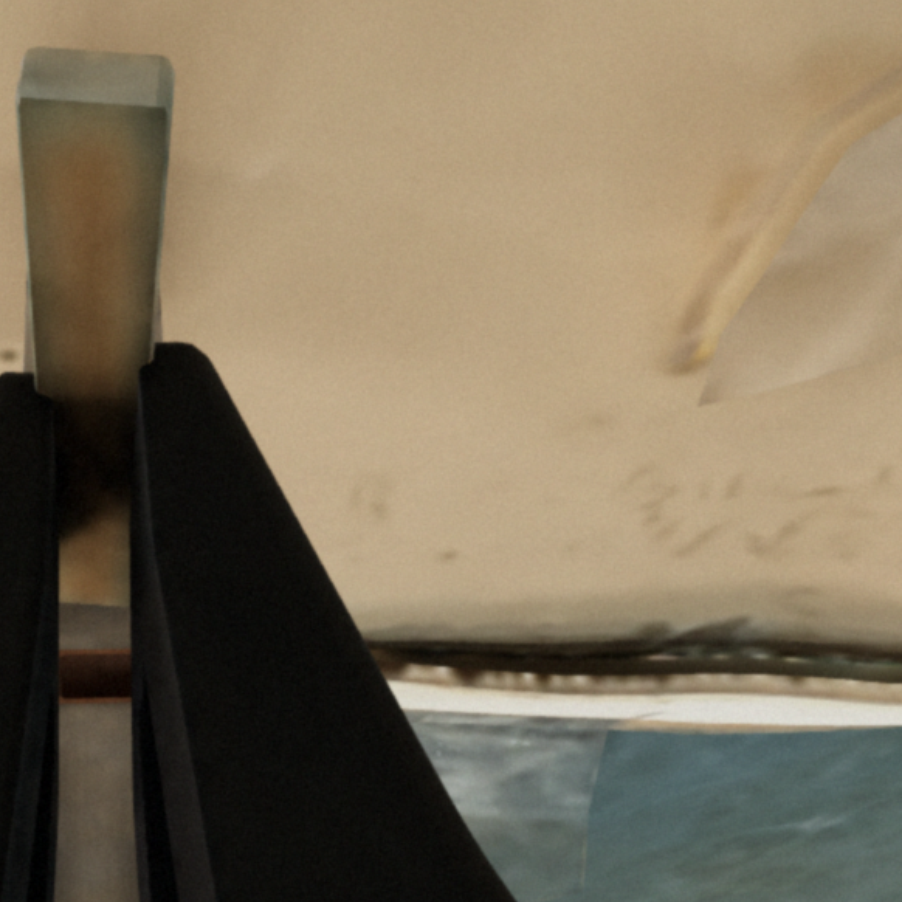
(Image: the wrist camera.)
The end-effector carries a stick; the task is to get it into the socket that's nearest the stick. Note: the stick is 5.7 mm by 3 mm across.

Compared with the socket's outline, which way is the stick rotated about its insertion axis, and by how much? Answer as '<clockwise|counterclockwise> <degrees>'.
clockwise 5
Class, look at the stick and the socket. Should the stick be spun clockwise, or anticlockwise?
anticlockwise
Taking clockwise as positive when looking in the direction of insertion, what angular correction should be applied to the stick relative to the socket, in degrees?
-5°
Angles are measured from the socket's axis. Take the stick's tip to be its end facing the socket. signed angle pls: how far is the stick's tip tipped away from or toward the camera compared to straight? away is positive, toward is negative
+7°
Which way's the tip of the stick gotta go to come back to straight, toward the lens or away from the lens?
Toward
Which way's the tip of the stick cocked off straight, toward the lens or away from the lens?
Away
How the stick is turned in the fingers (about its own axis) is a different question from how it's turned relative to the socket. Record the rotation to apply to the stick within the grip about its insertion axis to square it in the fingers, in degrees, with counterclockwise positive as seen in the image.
+5°
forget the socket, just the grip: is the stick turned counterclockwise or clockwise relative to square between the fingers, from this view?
clockwise
